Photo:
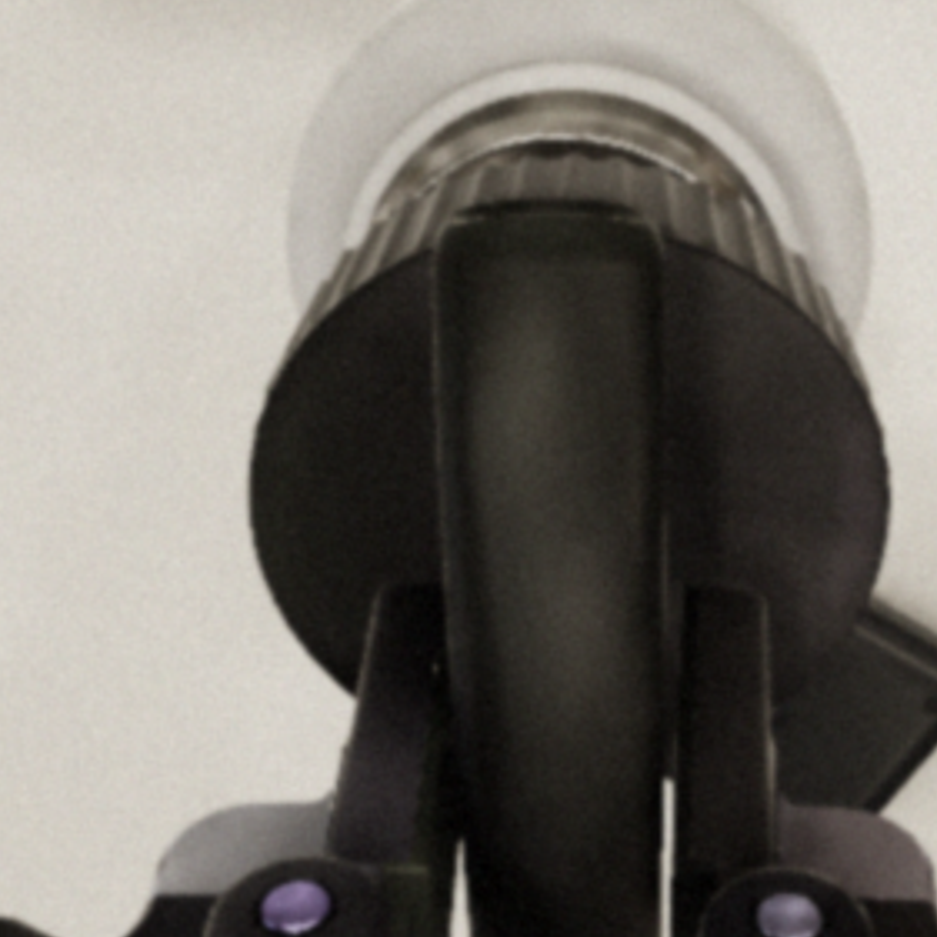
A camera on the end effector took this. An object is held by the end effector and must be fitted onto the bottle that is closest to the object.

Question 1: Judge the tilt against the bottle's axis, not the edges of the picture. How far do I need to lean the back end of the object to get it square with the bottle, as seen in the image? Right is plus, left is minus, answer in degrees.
-2°

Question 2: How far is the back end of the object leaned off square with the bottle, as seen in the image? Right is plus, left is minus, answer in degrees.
2°

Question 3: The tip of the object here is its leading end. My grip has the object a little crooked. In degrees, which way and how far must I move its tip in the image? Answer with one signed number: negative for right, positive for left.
-2°

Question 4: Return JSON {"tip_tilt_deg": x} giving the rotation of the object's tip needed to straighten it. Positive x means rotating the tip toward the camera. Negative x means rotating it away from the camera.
{"tip_tilt_deg": -4}

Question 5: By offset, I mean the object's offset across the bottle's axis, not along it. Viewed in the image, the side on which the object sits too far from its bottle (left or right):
Right
